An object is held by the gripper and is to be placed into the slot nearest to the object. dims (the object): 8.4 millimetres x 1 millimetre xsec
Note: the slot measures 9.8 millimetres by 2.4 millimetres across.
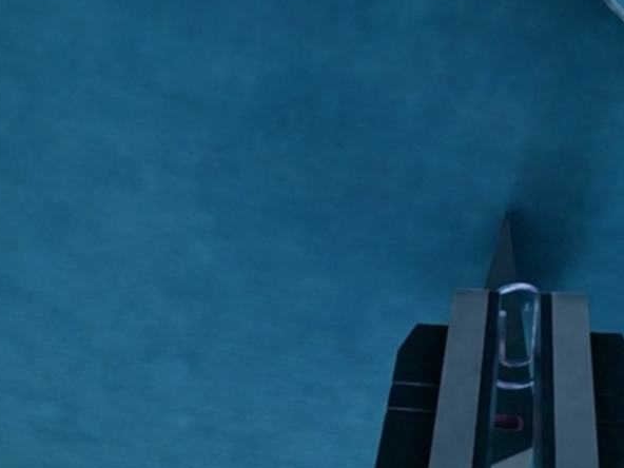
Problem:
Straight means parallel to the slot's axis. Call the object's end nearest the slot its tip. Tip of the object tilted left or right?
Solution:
Right
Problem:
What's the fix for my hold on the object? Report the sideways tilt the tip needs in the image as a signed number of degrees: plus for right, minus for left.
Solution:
-3°
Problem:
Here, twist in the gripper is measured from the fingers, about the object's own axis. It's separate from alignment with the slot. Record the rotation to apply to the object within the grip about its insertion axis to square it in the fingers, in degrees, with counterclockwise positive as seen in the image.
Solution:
-8°
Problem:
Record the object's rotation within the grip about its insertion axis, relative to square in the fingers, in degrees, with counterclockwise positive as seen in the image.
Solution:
+8°
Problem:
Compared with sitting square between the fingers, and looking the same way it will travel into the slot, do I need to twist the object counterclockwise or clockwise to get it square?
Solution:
clockwise
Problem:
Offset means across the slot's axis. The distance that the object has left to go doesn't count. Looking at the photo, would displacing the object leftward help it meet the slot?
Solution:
Yes
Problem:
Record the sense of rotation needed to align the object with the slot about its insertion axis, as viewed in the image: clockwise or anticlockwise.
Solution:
clockwise
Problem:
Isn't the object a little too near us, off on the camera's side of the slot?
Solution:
No
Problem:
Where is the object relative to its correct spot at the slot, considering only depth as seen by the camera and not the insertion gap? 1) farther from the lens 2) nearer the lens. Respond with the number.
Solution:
1
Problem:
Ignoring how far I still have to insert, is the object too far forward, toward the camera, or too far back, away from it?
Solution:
It's too far back.
